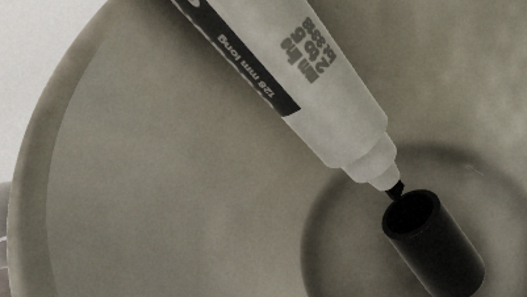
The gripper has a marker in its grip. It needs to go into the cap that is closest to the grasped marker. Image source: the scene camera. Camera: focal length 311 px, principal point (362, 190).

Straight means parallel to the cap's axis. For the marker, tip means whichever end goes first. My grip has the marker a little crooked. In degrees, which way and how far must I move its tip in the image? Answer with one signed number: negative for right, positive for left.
3°

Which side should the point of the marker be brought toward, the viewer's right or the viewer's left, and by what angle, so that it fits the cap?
The viewer's left, 3°
